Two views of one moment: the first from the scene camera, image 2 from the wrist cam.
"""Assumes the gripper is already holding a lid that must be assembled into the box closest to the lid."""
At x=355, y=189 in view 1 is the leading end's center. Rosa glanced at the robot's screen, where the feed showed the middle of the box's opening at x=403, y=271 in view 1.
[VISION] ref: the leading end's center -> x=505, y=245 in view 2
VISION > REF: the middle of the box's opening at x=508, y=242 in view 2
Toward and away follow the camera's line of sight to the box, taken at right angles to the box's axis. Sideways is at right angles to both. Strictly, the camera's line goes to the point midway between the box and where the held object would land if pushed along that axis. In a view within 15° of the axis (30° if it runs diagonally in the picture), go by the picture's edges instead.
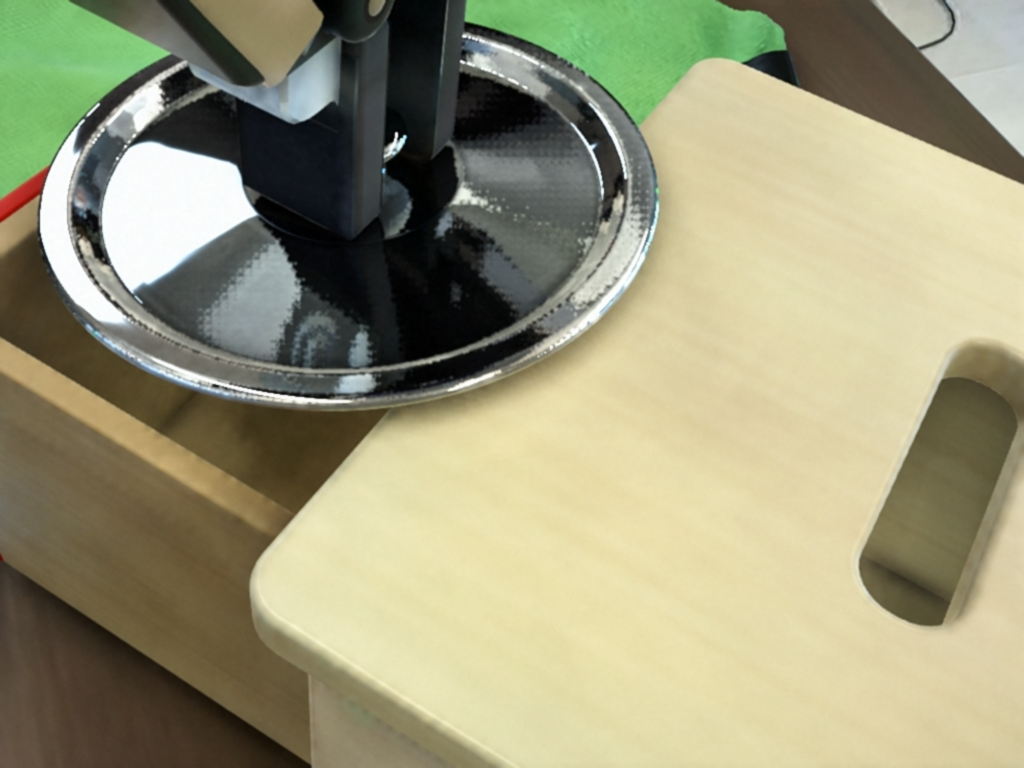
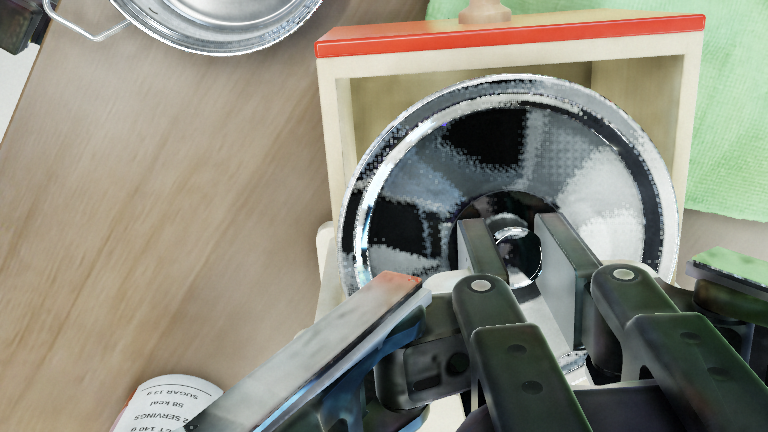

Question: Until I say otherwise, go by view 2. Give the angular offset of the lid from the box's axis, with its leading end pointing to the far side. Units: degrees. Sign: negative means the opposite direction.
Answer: 6
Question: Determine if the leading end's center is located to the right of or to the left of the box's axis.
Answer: Left
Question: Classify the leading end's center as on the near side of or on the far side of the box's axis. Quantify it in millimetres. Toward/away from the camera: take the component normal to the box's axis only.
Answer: 8.7 mm to the near side
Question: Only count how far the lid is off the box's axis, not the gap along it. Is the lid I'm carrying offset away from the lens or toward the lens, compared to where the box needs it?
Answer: It's offset toward the lens.
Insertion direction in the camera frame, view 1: [-0.12, 0.62, 0.78]
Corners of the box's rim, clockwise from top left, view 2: x=334, y=78, x=685, y=53, x=649, y=376, x=365, y=394
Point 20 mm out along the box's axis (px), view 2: x=522, y=269
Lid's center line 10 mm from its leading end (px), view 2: x=512, y=256
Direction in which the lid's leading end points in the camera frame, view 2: [0.00, -0.25, 0.97]
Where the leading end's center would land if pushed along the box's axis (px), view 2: x=493, y=222
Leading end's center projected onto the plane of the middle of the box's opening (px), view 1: x=353, y=268
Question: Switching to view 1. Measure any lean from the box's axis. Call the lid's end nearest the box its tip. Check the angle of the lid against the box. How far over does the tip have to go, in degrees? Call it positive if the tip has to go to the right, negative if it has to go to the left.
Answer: -6°
